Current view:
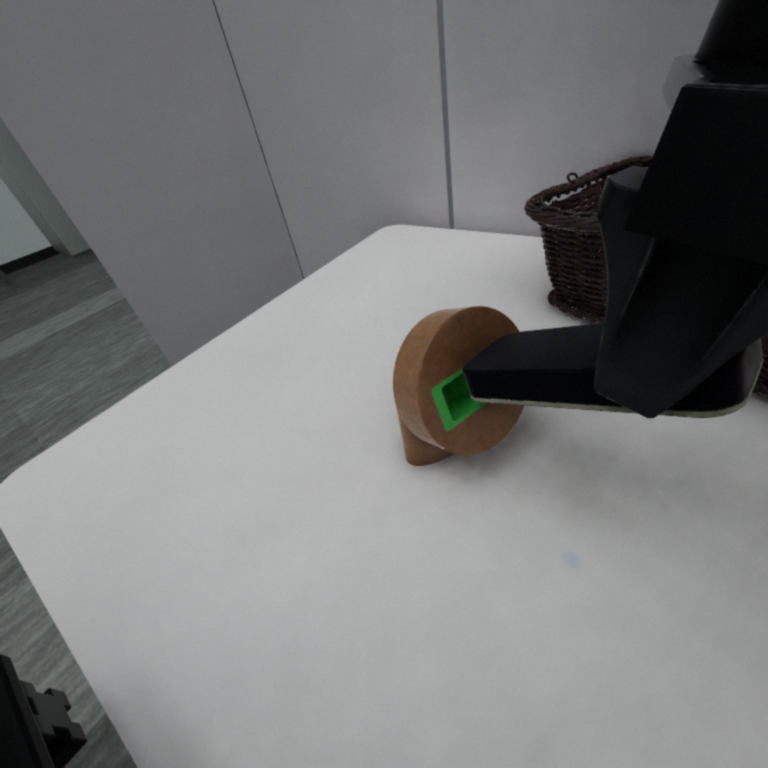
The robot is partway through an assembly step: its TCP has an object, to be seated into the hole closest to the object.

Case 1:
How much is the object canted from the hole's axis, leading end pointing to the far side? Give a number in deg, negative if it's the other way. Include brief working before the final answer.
Leading end at (484, 365)
50 mm back along its center line: (572, 363)
If it were straight, that would be at (563, 373)
The difference has a component of 8.0 px to the far side
At about 1.35 px/mm, that's 8.0 / 1.35 = 5.9 mm
Its rear end leans asin(5.9 / 50) = 7° that way, so its leading end points to the near side
Answer: -7
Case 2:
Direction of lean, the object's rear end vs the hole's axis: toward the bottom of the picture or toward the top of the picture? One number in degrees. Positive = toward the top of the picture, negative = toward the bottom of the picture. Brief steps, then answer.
Leading end at (484, 365)
50 mm back along its center line: (572, 363)
If it were straight, that would be at (563, 373)
The difference has a component of 11.4 px toward the top of the picture
At about 2.18 px/mm, that's 11.4 / 2.18 = 5.2 mm
Its rear end leans asin(5.2 / 50) = 6° that way, so its leading end points toward the bottom of the picture
Answer: 6
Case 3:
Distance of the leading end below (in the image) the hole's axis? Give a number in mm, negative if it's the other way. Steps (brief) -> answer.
Leading end at (484, 365), hole at (479, 382)
Gap along the axis ≈ 10.7 mm
Pushed straight in, it lands at (471, 364)
Its miss has a component of 17.1 px toward the top of the picture
Scale that way ≈ 1.66 px/mm
Offset = 17.1 / 1.66 = 10.3 mm
Answer: -10.3
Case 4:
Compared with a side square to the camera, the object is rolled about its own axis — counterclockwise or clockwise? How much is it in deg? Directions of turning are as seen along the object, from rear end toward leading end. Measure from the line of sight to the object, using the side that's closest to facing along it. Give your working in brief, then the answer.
Across its leading end, its midline runs from (479, 351) to (489, 379)
Square to the camera, that would run from (484, 349) to (484, 381)
So it's rolled about 26° counterclockwise
Answer: 26 deg counterclockwise
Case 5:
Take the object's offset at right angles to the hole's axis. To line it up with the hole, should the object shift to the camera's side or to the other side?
the other side
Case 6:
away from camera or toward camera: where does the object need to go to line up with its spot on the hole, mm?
away from camera, 8.8 mm
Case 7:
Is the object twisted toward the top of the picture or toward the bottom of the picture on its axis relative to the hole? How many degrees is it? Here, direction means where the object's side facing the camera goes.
1 deg up
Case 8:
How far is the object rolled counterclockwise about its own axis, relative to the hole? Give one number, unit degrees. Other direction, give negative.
-1
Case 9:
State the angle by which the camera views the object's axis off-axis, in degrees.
52
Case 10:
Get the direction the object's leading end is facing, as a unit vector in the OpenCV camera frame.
[-0.60, -0.02, 0.80]
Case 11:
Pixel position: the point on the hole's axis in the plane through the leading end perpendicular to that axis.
(492, 384)
